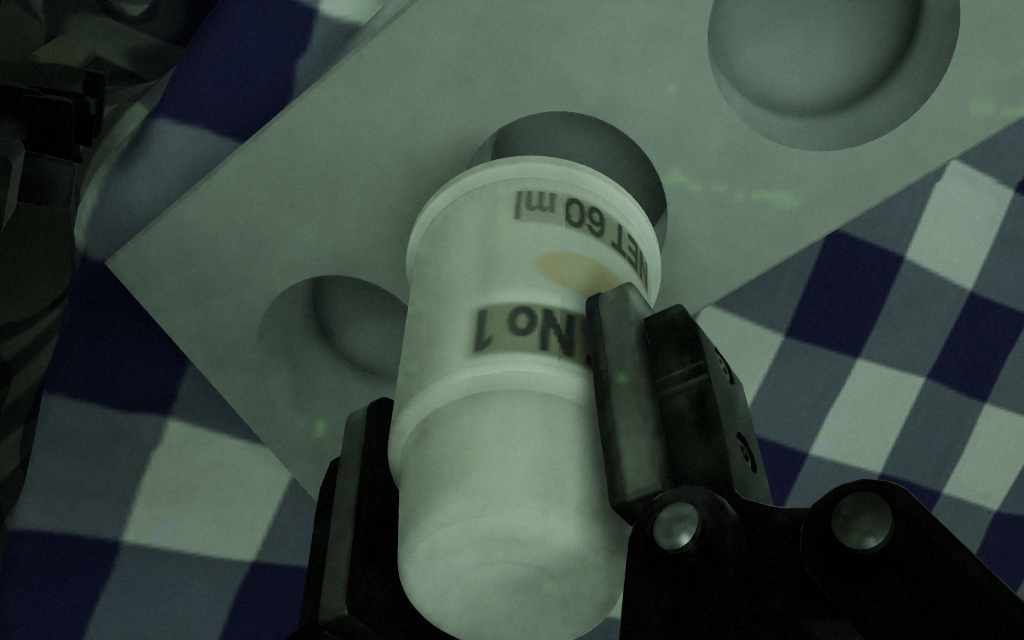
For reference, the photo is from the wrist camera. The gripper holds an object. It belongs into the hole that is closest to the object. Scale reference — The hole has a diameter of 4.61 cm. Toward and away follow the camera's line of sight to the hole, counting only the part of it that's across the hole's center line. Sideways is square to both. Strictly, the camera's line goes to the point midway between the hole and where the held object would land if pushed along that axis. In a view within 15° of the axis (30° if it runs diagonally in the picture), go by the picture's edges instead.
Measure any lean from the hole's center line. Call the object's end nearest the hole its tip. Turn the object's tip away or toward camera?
away
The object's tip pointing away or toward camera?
toward
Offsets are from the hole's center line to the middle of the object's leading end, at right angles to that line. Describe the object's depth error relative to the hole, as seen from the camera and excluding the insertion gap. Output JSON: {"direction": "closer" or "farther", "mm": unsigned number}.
{"direction": "closer", "mm": 3}
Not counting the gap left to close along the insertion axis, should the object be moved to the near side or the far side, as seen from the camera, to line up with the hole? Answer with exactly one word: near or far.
far
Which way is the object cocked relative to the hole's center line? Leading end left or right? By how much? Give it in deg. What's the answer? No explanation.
left, 12°
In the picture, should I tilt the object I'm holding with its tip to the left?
No
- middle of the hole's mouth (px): (560, 217)
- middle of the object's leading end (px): (533, 266)
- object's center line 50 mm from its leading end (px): (518, 470)
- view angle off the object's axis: 35°
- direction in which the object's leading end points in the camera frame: [0.06, -0.61, 0.79]
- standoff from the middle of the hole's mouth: 38 mm
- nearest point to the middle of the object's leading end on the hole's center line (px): (531, 279)
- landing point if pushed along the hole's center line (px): (561, 206)
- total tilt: 16°
